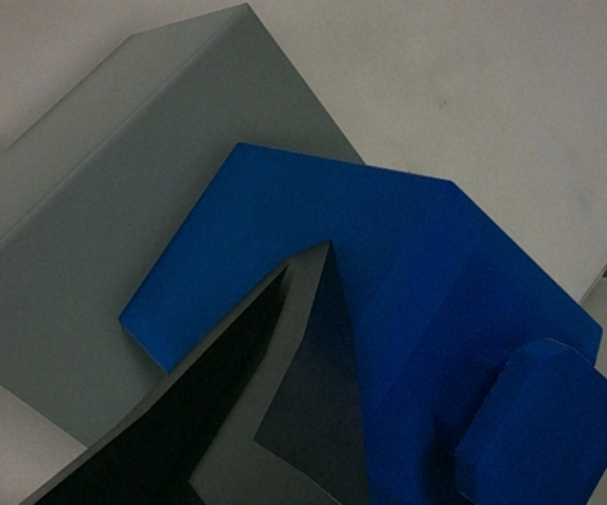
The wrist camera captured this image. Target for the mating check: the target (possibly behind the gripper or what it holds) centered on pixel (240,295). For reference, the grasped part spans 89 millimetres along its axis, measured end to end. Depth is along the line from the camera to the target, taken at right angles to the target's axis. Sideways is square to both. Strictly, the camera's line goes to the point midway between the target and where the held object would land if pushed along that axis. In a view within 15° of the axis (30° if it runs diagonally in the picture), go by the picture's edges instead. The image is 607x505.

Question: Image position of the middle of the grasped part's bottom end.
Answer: [255, 280]

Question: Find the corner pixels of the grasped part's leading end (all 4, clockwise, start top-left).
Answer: [238, 139], [372, 247], [271, 407], [115, 320]

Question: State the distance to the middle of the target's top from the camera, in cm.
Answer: 16.4 cm

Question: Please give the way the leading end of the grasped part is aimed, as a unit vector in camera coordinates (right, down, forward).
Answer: [-0.52, -0.20, 0.83]

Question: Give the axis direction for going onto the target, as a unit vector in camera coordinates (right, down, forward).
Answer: [-0.55, -0.16, 0.82]

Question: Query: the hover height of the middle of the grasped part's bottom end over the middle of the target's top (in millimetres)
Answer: 2

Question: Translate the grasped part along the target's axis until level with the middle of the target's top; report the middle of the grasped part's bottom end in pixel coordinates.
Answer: [252, 279]

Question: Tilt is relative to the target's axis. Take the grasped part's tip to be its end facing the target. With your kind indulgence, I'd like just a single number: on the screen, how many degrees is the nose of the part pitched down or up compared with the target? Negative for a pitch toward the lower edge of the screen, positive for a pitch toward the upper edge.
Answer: +2.8°

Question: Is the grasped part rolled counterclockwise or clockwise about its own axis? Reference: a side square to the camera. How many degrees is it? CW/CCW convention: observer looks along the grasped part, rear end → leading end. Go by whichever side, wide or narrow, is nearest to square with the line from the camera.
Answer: 4.2° clockwise

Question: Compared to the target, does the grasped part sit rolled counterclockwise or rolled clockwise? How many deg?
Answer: 11.1° counterclockwise

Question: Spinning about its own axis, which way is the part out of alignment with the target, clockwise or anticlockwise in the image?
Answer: It's out anticlockwise.

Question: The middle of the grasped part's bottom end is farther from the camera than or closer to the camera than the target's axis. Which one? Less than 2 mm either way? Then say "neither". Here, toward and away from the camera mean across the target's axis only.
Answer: neither

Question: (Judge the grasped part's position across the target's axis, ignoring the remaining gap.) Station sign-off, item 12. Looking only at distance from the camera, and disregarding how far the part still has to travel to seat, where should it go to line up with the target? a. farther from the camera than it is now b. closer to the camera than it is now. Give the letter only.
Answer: b

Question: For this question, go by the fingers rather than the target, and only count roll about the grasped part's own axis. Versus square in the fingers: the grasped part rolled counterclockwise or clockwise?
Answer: counterclockwise
